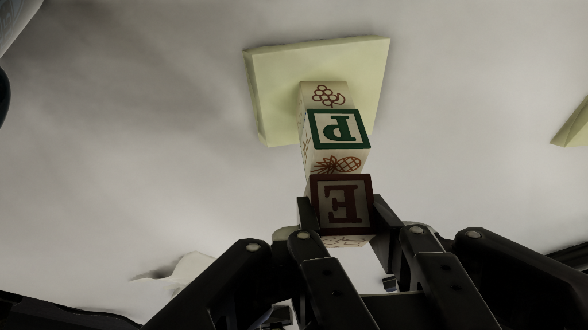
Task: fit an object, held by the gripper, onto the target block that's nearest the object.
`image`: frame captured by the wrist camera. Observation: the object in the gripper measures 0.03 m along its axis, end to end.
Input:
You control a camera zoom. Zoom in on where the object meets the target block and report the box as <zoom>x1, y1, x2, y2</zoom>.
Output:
<zoom>260, 120, 430, 290</zoom>
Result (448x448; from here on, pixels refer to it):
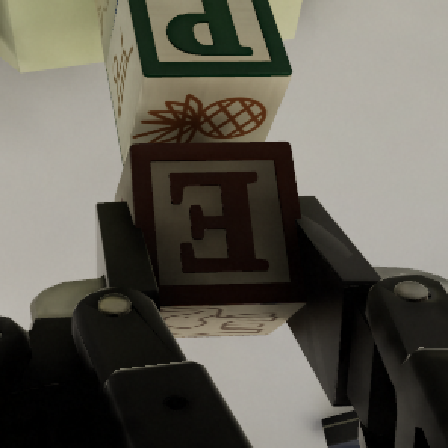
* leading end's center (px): x=196, y=170
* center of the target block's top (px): x=204, y=123
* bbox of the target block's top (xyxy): [121, 73, 295, 169]
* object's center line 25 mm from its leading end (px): x=208, y=298
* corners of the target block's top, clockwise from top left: x=143, y=74, x=295, y=73, x=256, y=166, x=121, y=169
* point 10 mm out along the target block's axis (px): x=214, y=163
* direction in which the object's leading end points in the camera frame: [-0.04, -0.91, 0.41]
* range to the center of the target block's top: 18.6 cm
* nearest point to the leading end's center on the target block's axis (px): x=214, y=167
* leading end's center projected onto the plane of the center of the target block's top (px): x=186, y=127
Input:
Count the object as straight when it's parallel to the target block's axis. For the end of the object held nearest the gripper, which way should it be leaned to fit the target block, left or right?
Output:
right
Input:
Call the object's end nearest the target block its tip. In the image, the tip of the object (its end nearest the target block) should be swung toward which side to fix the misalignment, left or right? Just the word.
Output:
left
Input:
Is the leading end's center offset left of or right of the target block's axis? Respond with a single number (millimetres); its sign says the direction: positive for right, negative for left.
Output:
-3.7
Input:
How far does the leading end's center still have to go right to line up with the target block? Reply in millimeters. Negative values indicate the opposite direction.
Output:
3.7
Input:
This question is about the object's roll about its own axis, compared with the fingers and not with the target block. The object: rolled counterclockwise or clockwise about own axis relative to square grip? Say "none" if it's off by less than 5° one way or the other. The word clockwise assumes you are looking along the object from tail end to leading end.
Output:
none
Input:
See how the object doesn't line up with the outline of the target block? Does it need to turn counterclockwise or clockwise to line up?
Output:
clockwise
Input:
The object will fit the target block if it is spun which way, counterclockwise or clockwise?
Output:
clockwise
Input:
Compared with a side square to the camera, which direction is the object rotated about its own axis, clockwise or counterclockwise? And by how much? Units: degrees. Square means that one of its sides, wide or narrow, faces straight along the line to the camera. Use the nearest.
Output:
clockwise, 12°
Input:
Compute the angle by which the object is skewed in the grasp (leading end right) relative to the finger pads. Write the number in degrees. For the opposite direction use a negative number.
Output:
1
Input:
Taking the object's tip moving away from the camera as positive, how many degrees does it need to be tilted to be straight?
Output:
14°
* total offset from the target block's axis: 3.7 mm
